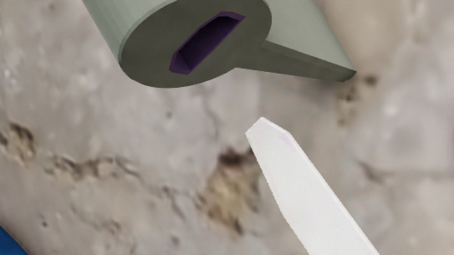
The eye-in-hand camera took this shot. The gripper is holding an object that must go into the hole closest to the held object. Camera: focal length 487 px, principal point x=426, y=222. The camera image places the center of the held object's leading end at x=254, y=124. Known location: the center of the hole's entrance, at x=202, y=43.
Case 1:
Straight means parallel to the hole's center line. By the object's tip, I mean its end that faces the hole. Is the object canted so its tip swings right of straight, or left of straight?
Left

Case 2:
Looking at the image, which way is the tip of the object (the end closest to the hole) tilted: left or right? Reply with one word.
left

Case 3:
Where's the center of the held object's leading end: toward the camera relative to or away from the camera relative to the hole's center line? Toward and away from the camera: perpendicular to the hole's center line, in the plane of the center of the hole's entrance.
Away

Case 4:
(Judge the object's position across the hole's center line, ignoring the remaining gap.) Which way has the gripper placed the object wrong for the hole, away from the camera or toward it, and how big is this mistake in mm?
Away from the camera, 11.8 mm.

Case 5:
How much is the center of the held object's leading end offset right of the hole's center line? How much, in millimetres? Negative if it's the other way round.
0.9

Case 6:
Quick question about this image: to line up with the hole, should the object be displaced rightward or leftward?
It should be displaced leftward.

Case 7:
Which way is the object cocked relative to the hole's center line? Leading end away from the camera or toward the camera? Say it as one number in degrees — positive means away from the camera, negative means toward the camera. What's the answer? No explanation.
-1
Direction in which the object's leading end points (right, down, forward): [-0.56, -0.83, -0.01]
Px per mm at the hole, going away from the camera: 2.4
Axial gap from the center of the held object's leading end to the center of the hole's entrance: 18.1 mm
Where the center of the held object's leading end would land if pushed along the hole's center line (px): x=218, y=64
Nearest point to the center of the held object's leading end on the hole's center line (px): x=241, y=110
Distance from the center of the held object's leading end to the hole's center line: 11.8 mm
